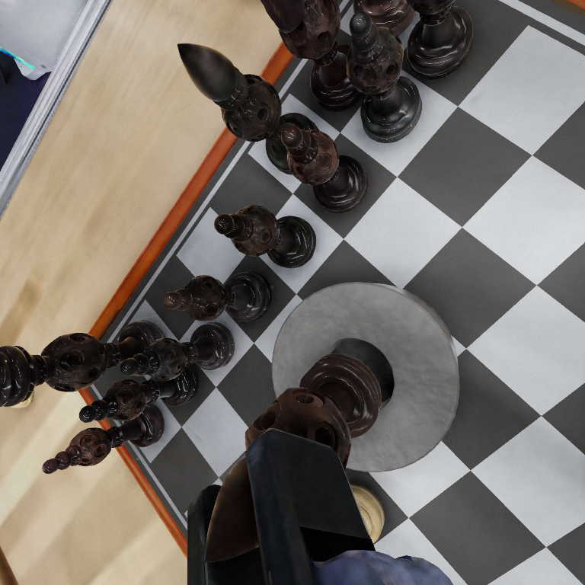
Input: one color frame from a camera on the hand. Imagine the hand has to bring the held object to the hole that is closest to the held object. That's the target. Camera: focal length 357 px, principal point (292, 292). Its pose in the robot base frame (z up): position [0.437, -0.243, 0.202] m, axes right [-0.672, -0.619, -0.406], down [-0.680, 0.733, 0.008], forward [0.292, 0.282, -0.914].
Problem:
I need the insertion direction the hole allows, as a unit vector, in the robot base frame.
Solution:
[0.00, 0.00, -1.00]
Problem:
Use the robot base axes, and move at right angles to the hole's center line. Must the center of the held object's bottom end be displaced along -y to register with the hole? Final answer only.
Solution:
Yes
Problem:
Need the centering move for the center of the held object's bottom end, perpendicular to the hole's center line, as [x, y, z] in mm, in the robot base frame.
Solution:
[1.0, -5.0, 0.0]
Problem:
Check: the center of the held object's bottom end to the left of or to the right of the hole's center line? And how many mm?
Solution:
Left, 2.7 mm
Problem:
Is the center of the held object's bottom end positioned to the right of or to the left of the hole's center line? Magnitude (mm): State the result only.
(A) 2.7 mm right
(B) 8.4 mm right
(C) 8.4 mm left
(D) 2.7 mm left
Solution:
D
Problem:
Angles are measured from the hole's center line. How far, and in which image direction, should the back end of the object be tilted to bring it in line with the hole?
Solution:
2° to the left
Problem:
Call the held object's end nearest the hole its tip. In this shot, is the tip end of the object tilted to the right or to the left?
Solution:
It's tilted to the left.
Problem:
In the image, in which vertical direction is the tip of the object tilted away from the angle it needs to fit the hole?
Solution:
Up
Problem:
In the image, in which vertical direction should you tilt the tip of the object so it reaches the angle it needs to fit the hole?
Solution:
Down
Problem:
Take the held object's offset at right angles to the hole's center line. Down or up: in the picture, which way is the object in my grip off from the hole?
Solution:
down
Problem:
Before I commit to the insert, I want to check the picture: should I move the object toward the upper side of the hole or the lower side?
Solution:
Move it toward the upper side in the picture.
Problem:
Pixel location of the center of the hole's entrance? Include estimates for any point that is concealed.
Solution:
(355, 376)
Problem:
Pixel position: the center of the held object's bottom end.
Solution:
(342, 392)
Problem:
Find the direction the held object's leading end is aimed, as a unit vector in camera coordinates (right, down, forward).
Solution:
[0.37, -0.04, 0.93]
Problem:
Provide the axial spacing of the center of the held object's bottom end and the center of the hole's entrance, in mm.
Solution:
9.2 mm
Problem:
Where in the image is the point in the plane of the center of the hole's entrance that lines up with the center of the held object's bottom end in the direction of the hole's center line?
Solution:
(349, 386)
